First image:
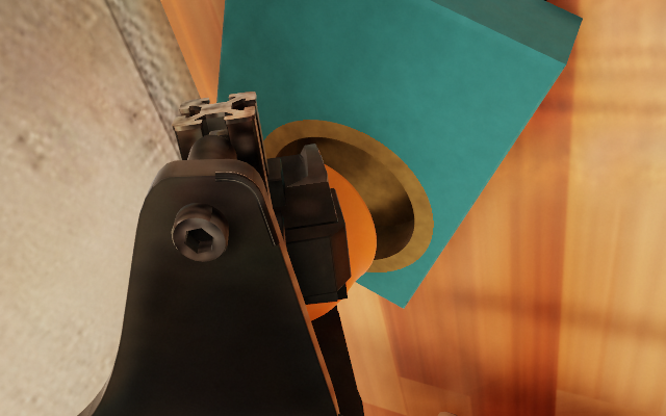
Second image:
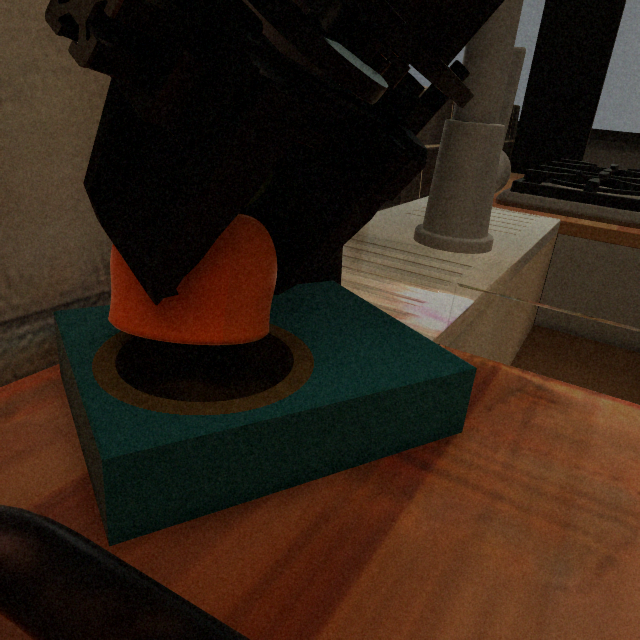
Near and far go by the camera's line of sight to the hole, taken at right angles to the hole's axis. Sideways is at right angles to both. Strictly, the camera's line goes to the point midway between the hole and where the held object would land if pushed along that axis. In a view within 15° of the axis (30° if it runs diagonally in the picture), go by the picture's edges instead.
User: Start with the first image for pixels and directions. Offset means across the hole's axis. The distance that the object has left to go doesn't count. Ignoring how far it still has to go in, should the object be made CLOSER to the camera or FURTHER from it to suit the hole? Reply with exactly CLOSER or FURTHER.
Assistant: CLOSER

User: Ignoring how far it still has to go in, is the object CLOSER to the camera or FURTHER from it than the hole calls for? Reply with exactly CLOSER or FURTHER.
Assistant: FURTHER

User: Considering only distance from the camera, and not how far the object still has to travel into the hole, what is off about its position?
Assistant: It is too far from the camera

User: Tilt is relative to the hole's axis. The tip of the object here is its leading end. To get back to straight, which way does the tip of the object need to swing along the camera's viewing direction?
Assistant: Toward the camera

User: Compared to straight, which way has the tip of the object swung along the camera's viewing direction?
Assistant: Away from the camera

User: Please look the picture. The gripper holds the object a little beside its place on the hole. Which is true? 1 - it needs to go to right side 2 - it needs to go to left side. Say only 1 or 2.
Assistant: 1

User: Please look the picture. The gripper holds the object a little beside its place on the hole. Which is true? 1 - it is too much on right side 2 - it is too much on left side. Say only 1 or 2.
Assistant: 2

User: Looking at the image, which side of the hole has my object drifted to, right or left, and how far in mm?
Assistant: Left, 2.5 mm

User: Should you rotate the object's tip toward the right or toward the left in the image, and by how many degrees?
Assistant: Toward the left, 11°

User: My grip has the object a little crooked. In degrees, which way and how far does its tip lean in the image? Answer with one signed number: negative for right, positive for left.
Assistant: -11°
